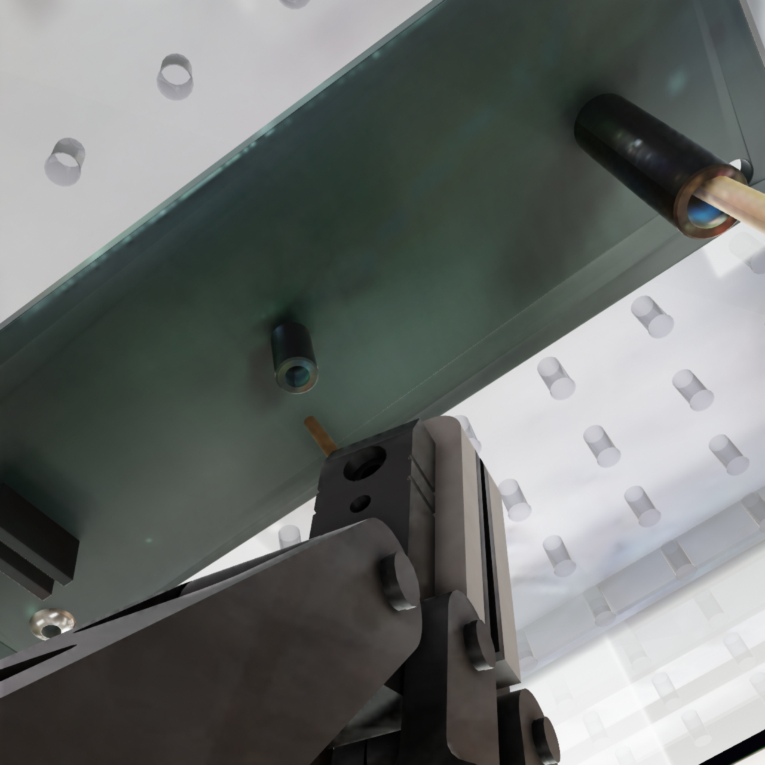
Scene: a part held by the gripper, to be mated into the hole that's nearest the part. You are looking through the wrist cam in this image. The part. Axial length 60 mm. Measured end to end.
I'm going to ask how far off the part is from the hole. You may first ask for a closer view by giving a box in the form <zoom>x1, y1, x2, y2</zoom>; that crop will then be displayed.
<zoom>210, 320, 360, 470</zoom>
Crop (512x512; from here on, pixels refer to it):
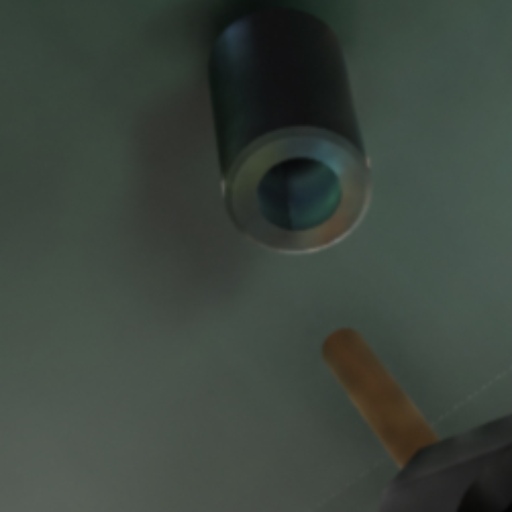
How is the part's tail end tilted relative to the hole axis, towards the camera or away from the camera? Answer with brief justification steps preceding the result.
Leading end at x=342, y=347
10 mm back along its center line: x=398, y=424
If it were straight, that would be at x=362, y=457
The difference has a component of 21.9 px towards the camera
At about 15.83 px/mm, that's 21.9 / 15.83 = 1.4 mm
Its tail end leans asin(1.4 / 10) = 8° that way, so its leading end points away from the camera
Answer: towards
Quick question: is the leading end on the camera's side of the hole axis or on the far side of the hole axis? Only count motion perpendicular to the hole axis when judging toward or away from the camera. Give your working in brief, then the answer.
Leading end at x=342, y=347, hole at x=299, y=194
Gap along the axis ≈ 4.2 mm
Pushed straight in, it lands at x=334, y=305
Its miss has a component of 115.4 px away from the camera
Scale that way ≈ 15.52 px/mm
Offset = 115.4 / 15.52 = 7.4 mm
Answer: far side
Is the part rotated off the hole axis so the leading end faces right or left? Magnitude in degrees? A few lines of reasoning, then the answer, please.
Leading end at x=342, y=347
10 mm back along its center line: x=398, y=424
If it were straight, that would be at x=362, y=457
The difference has a component of 41.8 px right
At about 19.7 px/mm, that's 41.8 / 19.7 = 2.1 mm
Its tail end leans asin(2.1 / 10) = 12° that way, so its leading end points left
Answer: left, 12°
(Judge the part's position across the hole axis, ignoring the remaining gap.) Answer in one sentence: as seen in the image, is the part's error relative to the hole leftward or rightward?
Its error is rightward.
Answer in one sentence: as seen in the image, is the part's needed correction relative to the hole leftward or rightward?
Its needed correction is leftward.
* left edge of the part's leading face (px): x=320, y=354
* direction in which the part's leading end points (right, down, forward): [-0.36, -0.35, 0.86]
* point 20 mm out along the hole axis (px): x=336, y=409
